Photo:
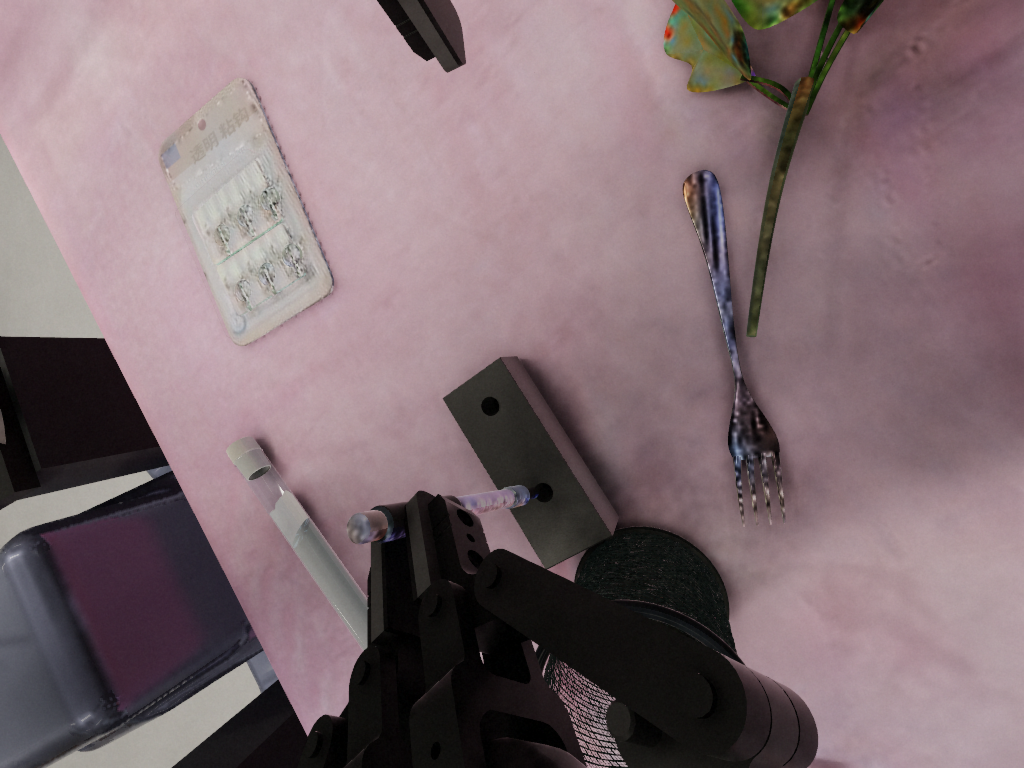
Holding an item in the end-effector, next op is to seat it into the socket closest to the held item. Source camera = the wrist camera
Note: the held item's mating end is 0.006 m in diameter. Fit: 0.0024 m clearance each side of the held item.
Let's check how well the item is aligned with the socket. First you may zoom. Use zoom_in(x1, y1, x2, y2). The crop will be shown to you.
zoom_in(480, 440, 580, 540)
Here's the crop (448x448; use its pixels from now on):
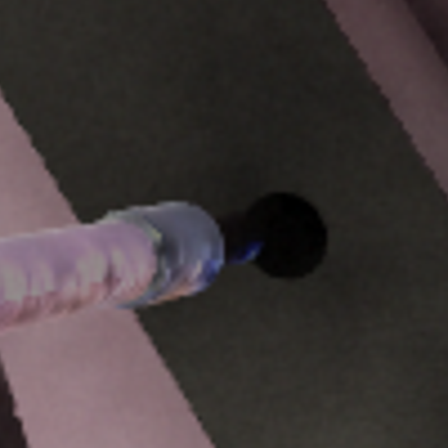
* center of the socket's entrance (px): [284, 236]
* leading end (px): [243, 235]
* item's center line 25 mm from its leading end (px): [165, 251]
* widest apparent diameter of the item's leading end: 51 px
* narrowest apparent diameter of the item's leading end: 46 px
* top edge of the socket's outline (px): [284, 192]
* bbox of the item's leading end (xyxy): [220, 210, 266, 260]
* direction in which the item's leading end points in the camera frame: [0.39, 0.14, 0.91]
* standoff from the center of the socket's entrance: 2 mm
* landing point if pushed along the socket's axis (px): [247, 231]
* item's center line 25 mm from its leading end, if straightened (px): [178, 300]

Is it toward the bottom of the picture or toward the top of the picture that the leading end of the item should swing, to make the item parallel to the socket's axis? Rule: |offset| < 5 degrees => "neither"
up

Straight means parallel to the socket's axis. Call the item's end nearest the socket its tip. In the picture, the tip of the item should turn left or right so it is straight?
left
